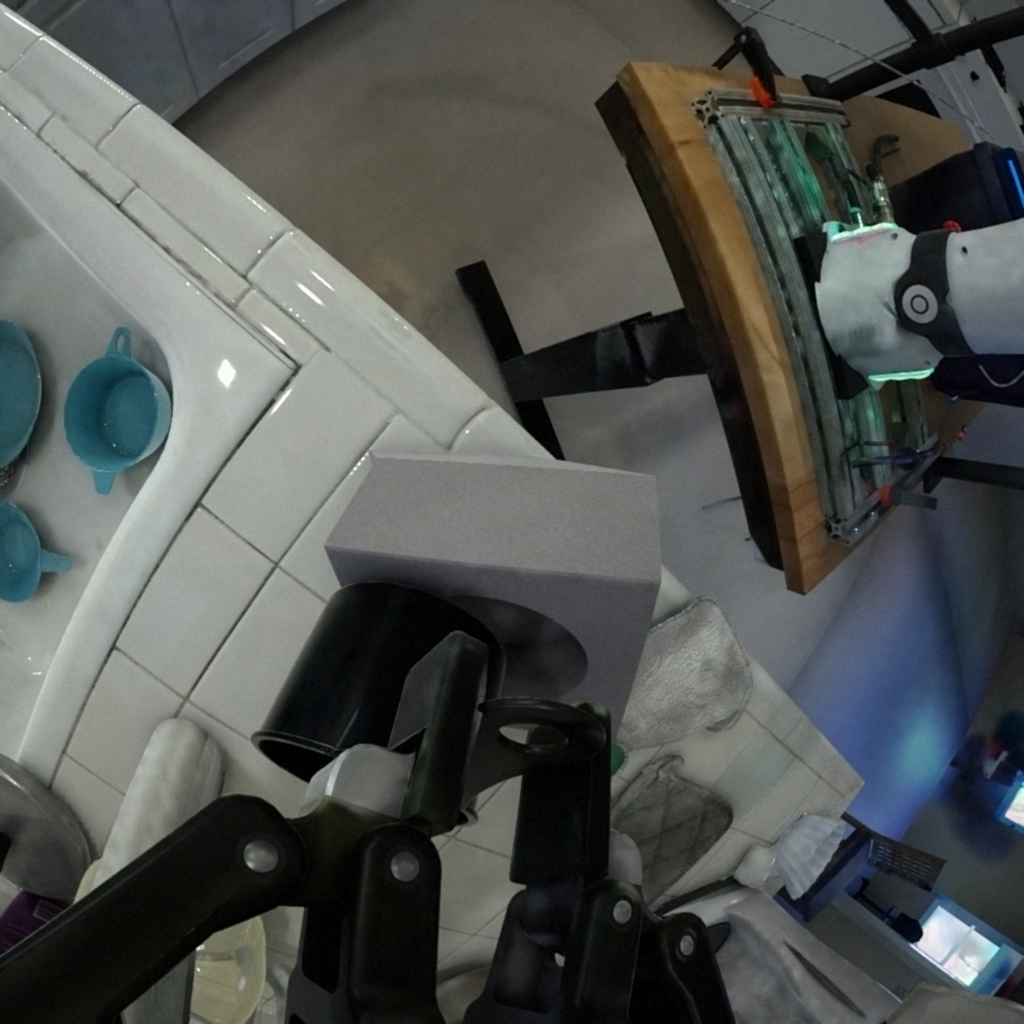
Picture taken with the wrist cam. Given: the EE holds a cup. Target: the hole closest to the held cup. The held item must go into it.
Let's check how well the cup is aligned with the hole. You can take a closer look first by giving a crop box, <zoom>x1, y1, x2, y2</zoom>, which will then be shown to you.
<zoom>40, 300, 640, 900</zoom>
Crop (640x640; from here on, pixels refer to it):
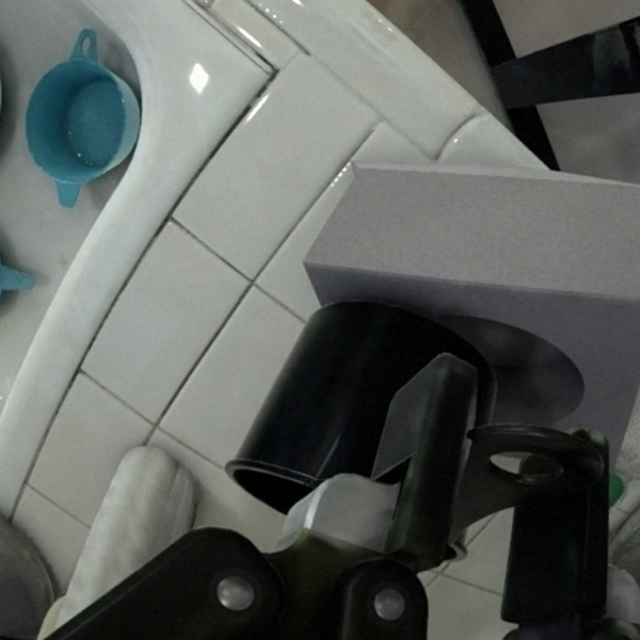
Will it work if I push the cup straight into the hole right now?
Not yet. Tilt the cup's tail end 2° toward the camera, pivoting on its leading end. Shift the cup 29.6 mm right and 3.3 mm away from the camera. Then slide it straight in.
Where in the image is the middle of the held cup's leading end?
[400, 360]
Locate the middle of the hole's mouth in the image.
[481, 381]
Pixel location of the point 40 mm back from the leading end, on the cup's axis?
[363, 462]
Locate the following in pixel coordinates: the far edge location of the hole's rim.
[462, 422]
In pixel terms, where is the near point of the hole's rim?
[506, 323]
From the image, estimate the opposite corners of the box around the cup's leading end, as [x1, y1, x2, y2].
[309, 296, 496, 409]
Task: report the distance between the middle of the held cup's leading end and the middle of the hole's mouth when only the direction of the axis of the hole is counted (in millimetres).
3.7 mm
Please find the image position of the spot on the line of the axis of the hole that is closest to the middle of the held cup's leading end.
[479, 389]
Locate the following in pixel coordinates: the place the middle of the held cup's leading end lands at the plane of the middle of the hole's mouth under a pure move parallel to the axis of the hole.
[403, 352]
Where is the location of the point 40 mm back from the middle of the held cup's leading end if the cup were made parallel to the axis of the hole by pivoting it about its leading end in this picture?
[364, 461]
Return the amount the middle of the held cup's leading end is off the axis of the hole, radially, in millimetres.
29.8 mm
